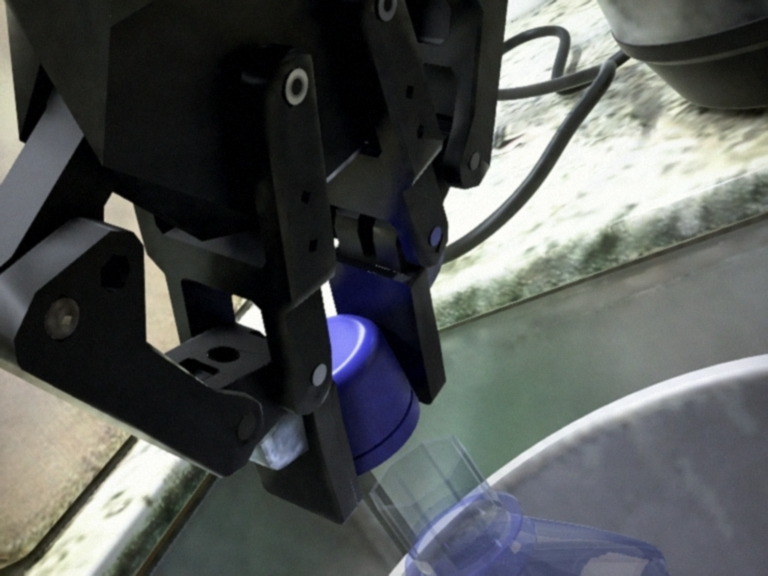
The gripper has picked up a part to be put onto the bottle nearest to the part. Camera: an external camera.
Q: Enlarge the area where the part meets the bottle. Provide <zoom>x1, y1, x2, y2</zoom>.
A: <zoom>280, 286, 570, 576</zoom>
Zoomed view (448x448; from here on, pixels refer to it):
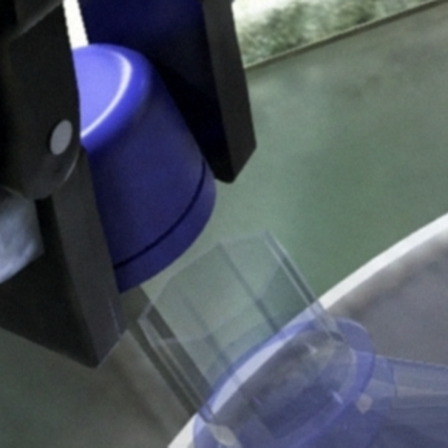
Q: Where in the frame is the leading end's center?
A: x=114, y=223
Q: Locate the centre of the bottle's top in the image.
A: x=211, y=286
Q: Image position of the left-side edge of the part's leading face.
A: x=19, y=281
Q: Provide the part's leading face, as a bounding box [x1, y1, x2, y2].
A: [16, 150, 216, 303]
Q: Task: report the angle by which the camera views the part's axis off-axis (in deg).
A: 55.9°
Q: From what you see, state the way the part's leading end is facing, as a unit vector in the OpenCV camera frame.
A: [0.39, 0.79, 0.47]
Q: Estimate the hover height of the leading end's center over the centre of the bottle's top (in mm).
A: 20 mm
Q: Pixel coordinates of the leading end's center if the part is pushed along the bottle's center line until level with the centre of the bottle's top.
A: x=185, y=325
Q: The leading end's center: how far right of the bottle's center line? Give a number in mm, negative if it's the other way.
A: -6
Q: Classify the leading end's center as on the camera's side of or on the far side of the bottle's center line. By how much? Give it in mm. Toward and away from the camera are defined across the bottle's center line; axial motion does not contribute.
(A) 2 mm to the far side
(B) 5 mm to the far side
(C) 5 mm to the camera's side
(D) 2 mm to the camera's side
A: C
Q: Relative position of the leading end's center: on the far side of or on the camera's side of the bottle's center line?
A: Camera's side
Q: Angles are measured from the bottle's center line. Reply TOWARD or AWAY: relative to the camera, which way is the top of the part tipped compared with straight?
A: TOWARD
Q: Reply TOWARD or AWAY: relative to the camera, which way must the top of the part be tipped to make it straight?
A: AWAY
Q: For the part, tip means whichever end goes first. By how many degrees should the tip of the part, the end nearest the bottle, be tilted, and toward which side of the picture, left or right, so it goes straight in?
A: 4.8° to the right
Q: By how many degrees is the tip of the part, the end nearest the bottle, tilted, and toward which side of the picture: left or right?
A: 4.8° to the left
